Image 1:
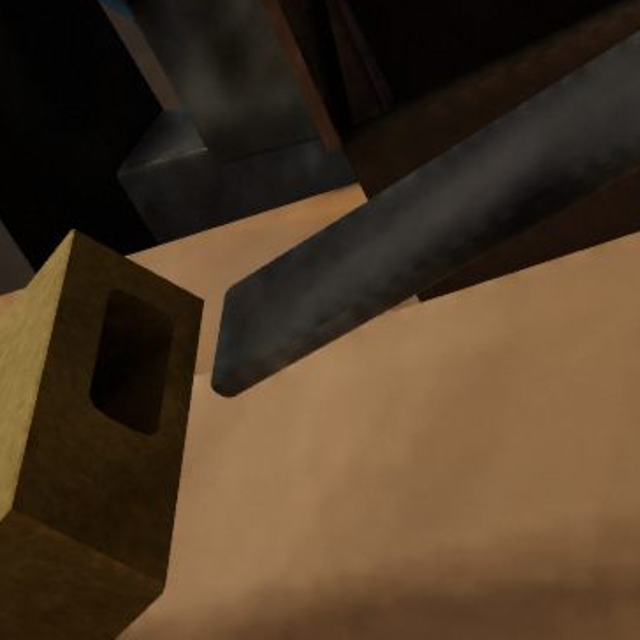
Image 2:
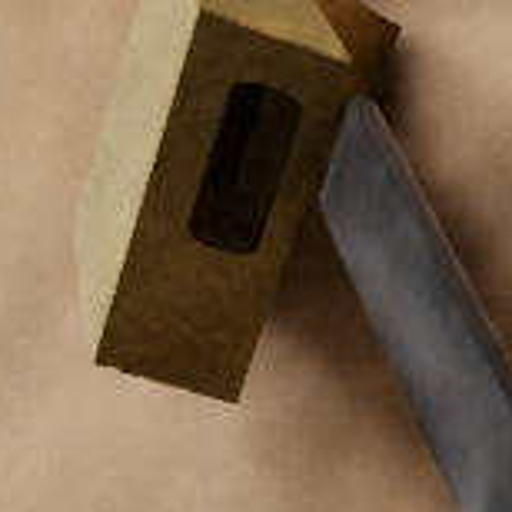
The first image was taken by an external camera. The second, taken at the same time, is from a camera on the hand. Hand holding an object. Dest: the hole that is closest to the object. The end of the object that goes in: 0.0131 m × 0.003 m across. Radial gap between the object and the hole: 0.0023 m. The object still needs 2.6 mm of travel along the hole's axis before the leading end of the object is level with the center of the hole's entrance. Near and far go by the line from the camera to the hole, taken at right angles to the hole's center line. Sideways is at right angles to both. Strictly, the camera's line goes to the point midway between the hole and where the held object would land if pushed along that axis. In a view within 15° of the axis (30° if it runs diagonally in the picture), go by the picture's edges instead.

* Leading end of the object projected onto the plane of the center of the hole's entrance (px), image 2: (340, 145)
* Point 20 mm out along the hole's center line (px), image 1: (246, 231)

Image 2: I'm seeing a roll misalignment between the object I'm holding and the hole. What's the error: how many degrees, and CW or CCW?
4° CCW

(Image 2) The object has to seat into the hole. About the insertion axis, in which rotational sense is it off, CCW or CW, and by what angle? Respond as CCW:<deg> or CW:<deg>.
CCW:4
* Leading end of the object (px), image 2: (344, 152)
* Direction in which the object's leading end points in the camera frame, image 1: [-0.61, 0.42, 0.67]

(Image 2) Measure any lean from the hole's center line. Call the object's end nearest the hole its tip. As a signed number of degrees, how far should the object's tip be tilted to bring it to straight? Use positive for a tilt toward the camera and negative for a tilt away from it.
-13°

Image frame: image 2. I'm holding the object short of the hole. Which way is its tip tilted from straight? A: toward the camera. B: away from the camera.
A
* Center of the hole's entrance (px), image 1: (132, 359)
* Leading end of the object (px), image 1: (224, 345)
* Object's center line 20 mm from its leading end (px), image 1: (364, 261)
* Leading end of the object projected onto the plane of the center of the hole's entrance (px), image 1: (211, 359)
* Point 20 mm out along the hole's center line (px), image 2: (268, 231)
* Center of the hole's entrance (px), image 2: (244, 170)

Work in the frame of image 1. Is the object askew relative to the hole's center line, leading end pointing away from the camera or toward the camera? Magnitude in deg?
6° away

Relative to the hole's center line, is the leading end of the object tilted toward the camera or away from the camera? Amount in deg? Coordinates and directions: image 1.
6° away
